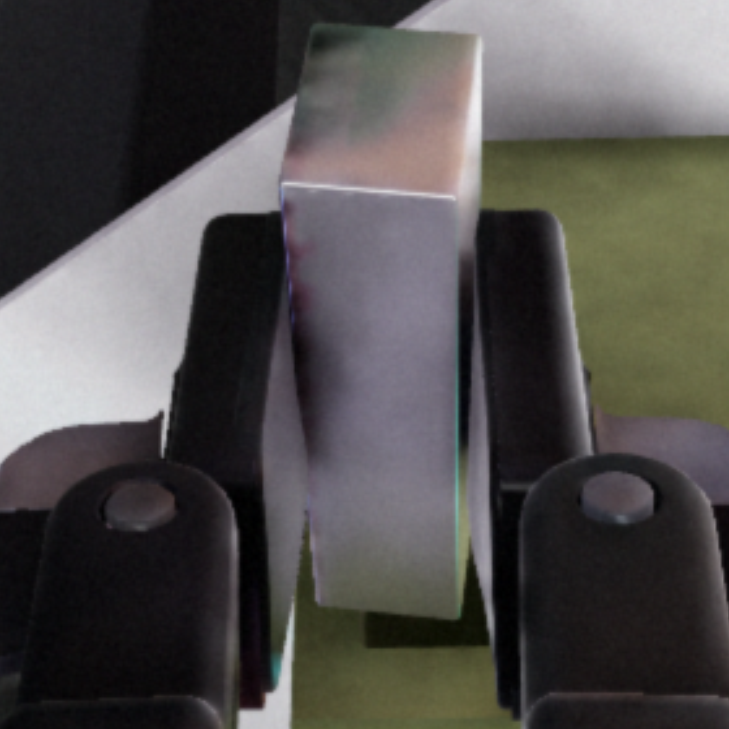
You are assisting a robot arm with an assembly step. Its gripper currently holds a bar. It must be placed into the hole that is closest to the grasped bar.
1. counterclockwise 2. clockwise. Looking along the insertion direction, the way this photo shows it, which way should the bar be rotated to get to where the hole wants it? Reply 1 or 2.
1

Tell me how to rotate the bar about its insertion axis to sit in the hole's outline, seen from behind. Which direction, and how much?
Counterclockwise, 8 degrees

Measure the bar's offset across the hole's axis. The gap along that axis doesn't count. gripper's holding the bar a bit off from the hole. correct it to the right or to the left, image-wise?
to the right

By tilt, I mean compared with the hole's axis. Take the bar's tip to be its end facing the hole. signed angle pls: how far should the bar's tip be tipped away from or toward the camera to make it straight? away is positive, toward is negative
-13°

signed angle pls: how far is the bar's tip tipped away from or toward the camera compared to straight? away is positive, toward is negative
+13°

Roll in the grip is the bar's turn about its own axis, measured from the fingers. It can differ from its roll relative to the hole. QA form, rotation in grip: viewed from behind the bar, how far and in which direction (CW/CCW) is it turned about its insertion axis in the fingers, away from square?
8° CW

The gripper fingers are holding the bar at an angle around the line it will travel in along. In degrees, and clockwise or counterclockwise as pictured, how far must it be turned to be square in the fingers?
8 degrees, counterclockwise

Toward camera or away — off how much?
1.8 mm toward the camera.

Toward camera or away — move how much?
1.8 mm away from the camera.

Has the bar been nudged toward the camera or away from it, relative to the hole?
Toward it
